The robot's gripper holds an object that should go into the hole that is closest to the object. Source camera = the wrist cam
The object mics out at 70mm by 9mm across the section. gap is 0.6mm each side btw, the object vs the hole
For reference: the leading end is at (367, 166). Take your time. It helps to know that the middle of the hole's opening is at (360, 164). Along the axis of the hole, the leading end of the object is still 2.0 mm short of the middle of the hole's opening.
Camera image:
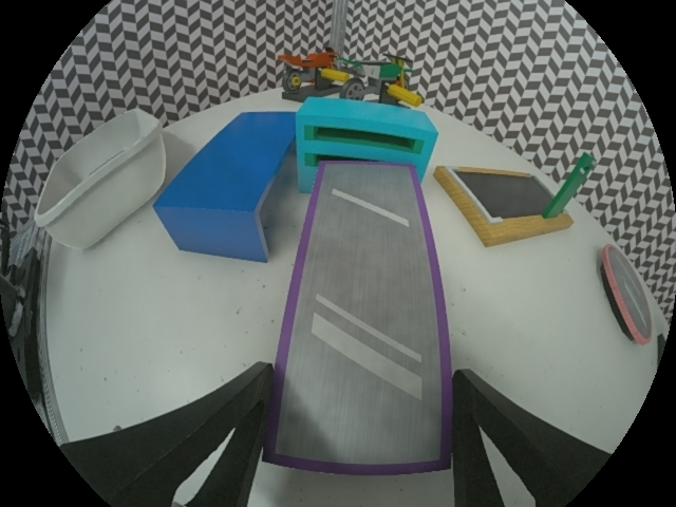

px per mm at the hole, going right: 1.3
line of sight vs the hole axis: 31°
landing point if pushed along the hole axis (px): (367, 164)
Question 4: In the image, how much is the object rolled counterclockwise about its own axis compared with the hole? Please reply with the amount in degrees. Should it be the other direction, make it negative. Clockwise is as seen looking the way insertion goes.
7
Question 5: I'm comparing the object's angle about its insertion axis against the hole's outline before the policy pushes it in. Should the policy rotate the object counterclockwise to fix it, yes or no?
No.
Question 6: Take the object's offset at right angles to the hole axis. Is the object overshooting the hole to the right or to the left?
right
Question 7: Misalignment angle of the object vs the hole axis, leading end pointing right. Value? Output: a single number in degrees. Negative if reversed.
0
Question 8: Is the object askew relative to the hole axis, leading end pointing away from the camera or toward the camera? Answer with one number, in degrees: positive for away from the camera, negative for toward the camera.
-1
